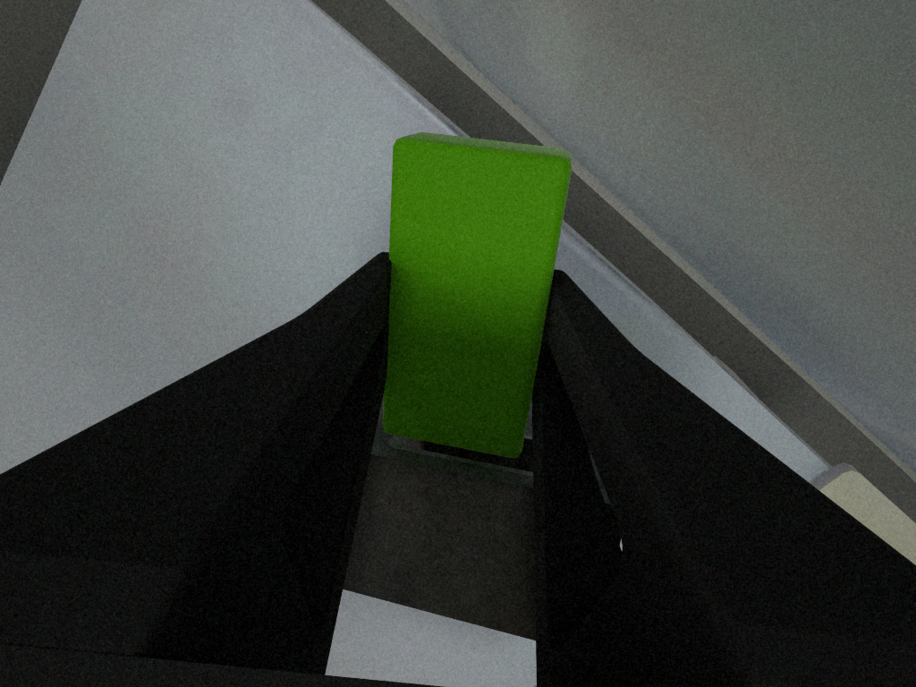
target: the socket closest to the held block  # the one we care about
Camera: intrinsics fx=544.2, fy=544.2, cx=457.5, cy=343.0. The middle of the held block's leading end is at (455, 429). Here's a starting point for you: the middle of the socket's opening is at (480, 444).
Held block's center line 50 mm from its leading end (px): (481, 192)
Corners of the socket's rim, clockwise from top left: (424, 418), (553, 443), (548, 475), (402, 445)
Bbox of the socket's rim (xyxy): [402, 418, 553, 475]
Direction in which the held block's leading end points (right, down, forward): [-0.09, 0.90, 0.43]
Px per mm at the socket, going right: 4.6
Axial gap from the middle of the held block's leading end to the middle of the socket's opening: 3 mm
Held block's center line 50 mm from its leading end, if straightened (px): (482, 188)
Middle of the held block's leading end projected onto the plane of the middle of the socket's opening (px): (454, 441)
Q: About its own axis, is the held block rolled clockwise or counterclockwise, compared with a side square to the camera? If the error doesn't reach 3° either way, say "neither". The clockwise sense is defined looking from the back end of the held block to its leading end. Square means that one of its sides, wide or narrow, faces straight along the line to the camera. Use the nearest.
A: Clockwise
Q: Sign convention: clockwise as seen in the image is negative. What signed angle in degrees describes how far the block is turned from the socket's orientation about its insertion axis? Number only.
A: 3.5
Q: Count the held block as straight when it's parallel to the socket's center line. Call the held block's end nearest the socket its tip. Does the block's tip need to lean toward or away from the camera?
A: It needs to lean toward the camera.
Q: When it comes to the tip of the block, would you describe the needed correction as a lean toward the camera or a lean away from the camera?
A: Toward
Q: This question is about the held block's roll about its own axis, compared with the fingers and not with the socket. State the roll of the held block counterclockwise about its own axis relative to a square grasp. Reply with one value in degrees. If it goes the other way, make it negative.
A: -9.1
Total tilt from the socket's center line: 11.4°
